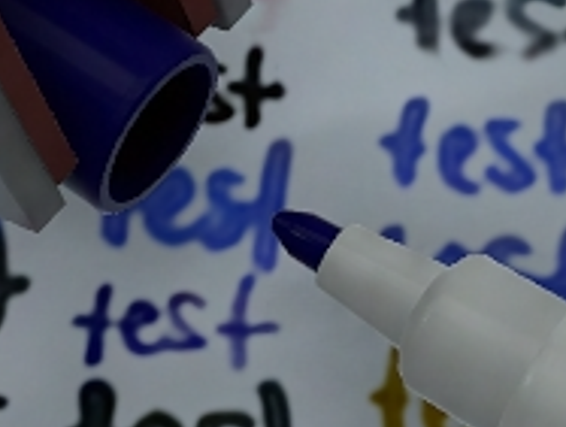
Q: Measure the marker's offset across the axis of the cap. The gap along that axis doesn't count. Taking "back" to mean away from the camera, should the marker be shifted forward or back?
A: forward

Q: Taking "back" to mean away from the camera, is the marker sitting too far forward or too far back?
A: too far back

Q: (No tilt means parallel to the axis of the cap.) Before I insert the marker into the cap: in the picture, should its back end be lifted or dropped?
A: Dropped
